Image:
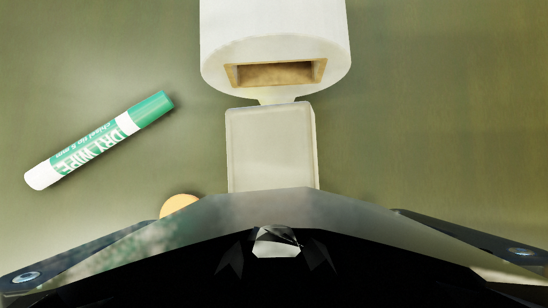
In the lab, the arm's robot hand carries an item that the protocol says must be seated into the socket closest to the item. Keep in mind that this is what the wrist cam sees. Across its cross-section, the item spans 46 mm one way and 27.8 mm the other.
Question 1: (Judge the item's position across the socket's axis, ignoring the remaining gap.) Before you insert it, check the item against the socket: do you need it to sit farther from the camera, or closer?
Closer

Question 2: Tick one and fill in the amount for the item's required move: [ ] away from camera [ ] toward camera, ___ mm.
Toward camera, 3 mm

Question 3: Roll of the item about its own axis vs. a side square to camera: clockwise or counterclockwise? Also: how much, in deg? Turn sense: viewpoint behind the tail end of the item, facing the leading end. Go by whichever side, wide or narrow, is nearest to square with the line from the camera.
counterclockwise, 11.8°

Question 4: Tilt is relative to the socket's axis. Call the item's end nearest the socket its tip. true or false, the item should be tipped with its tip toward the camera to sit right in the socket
false

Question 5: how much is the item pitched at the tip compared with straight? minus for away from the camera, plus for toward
+5.7°

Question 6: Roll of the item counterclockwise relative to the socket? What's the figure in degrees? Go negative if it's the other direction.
11.2

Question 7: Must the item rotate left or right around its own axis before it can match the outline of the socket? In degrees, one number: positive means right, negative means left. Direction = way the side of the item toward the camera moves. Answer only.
11.2

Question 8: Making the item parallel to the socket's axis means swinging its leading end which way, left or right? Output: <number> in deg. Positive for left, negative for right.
0.1

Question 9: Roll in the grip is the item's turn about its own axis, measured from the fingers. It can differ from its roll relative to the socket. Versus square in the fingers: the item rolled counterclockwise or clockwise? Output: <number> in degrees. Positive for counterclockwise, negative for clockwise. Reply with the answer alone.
12.5
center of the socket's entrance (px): [275, 74]
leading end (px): [271, 109]
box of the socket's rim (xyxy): [230, 60, 320, 86]
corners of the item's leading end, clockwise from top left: [224, 108], [309, 99], [314, 110], [240, 117]
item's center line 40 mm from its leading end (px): [275, 180]
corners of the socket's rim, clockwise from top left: [230, 65], [320, 60], [314, 82], [237, 86]
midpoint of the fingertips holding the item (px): [272, 217]
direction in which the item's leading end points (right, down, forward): [-0.05, -1.00, 0.07]
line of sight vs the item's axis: 77.6°
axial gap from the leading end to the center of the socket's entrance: 20 mm
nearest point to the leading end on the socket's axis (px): [277, 107]
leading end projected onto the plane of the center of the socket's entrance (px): [269, 76]
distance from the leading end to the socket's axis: 4 mm
